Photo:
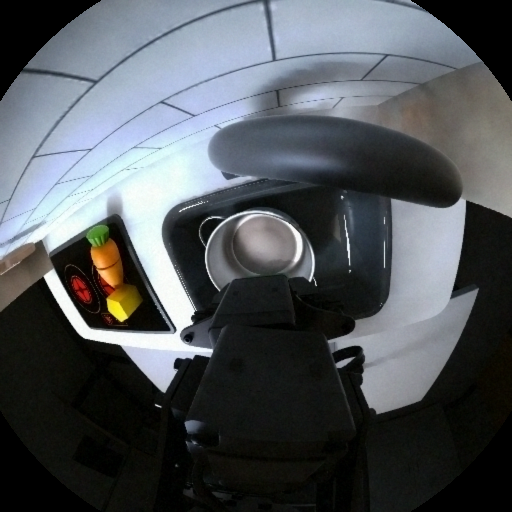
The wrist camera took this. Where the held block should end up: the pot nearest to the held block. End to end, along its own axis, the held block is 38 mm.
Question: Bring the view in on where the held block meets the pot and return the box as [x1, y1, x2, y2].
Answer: [140, 130, 370, 360]
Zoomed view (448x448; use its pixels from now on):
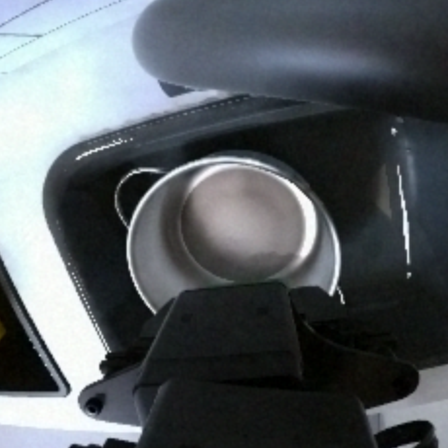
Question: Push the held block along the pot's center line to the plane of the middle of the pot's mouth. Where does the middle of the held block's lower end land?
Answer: (255, 271)
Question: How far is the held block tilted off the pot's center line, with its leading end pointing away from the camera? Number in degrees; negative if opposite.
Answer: 21
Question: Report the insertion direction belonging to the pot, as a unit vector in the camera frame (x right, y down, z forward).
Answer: [0.14, -0.43, 0.89]
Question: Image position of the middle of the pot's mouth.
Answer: (230, 265)
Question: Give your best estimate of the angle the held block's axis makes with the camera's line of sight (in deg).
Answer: 13 degrees
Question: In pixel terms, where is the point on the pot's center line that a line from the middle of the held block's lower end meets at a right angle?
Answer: (221, 301)
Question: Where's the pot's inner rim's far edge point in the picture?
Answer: (215, 344)
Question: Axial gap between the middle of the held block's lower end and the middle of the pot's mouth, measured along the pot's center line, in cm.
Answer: 3.64 cm
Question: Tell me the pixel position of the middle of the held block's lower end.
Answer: (249, 308)
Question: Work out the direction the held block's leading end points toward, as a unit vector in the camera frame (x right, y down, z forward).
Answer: [0.09, -0.07, 0.99]
